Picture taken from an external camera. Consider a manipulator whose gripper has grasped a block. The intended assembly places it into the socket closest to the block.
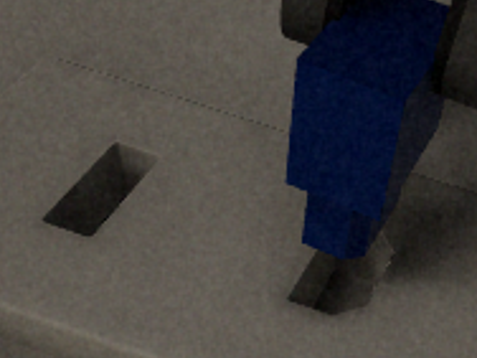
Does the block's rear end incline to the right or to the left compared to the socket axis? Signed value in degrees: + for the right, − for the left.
4

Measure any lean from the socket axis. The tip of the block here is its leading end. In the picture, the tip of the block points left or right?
left
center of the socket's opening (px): [346, 265]
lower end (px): [354, 216]
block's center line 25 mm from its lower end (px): [385, 44]

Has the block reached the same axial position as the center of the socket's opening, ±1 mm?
no
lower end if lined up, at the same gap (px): [350, 218]
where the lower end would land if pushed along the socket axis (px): [350, 263]
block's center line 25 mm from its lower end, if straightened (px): [370, 43]
